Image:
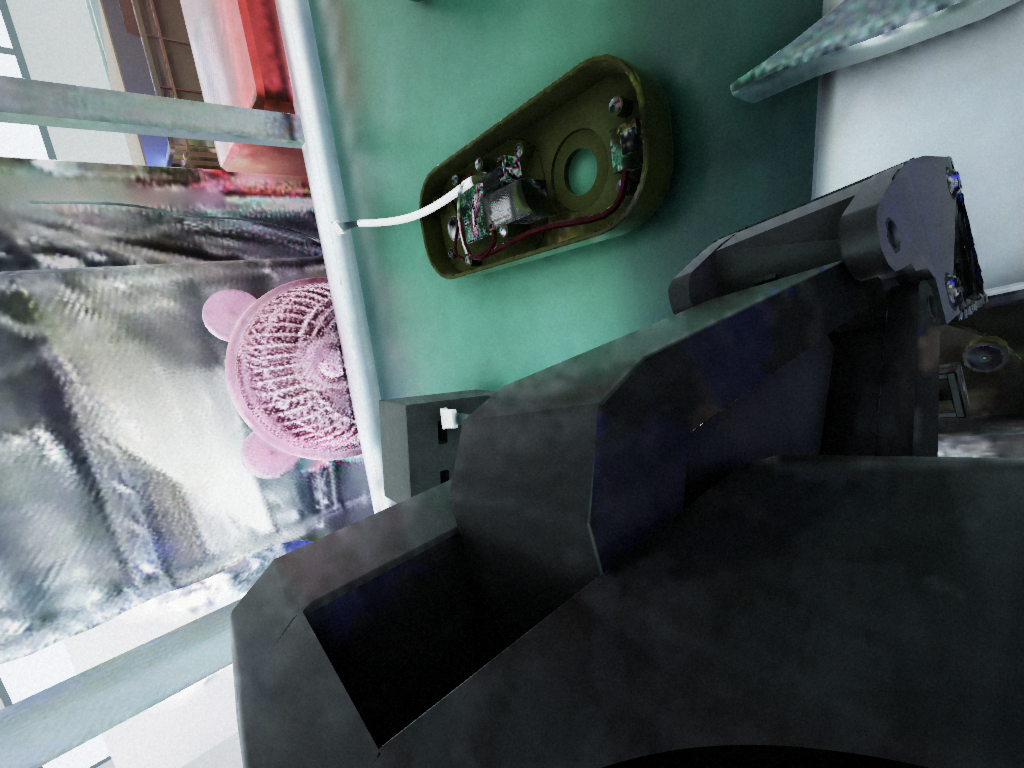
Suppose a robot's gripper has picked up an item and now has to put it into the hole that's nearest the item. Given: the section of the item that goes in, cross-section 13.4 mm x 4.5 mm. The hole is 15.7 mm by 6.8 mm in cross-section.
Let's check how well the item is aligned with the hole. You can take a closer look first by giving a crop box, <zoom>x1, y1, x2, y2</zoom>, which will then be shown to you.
<zoom>380, 370, 490, 480</zoom>
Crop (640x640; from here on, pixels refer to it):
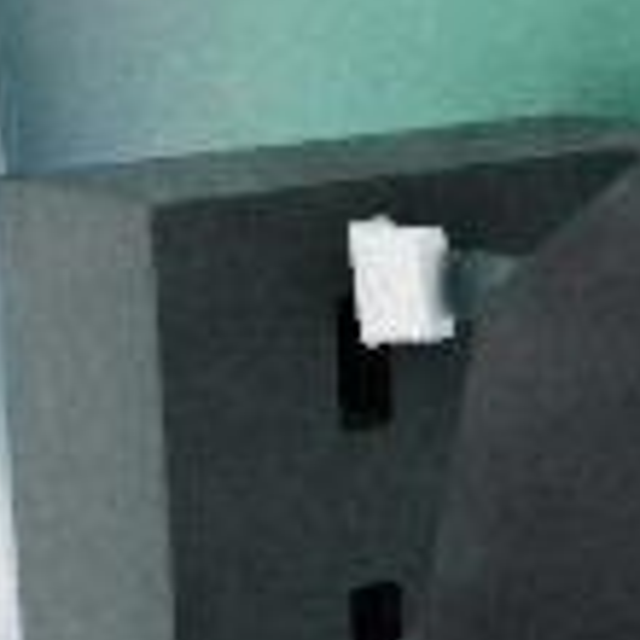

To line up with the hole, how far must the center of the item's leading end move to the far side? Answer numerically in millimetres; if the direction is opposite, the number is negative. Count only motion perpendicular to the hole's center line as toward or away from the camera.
7

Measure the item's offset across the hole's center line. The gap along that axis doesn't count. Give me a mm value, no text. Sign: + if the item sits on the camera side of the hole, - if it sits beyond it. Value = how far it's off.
7

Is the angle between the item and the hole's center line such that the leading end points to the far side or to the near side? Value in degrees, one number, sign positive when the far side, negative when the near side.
3

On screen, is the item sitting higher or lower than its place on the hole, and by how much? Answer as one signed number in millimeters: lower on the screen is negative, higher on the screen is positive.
+8 mm

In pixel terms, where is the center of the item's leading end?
(367, 282)

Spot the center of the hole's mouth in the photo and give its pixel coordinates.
(364, 360)

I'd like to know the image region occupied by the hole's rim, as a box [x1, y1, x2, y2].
[334, 287, 394, 435]

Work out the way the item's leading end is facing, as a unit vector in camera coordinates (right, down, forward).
[-0.62, 0.13, 0.78]

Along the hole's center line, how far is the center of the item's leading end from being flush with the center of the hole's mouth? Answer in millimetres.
7 mm

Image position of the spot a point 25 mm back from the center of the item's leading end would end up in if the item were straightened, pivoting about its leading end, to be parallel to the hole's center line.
(494, 309)

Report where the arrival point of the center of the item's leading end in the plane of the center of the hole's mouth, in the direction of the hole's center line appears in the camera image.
(333, 275)

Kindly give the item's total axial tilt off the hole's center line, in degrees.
10 degrees

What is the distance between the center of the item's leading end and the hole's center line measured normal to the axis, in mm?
11 mm
